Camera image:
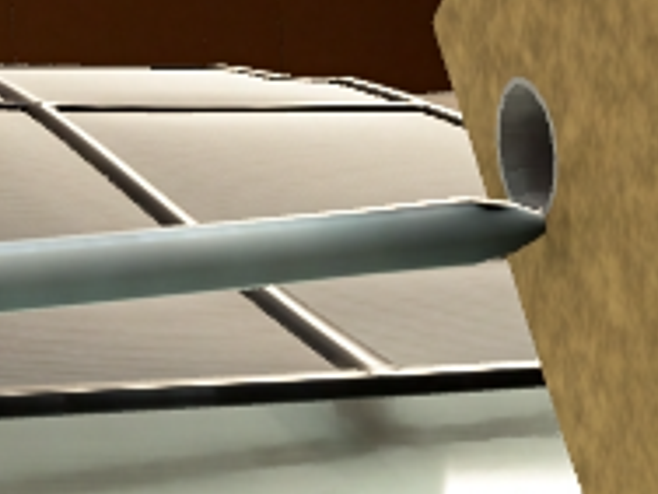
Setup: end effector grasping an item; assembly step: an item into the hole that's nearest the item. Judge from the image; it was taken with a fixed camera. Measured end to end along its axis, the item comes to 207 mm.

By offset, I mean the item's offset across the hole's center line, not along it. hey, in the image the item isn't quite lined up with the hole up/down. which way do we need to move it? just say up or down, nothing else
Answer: up
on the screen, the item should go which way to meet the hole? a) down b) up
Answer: b
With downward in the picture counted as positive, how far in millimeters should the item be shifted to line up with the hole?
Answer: -6.0 mm
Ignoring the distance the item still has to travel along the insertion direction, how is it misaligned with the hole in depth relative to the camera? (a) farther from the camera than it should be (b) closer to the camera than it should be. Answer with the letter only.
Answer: b
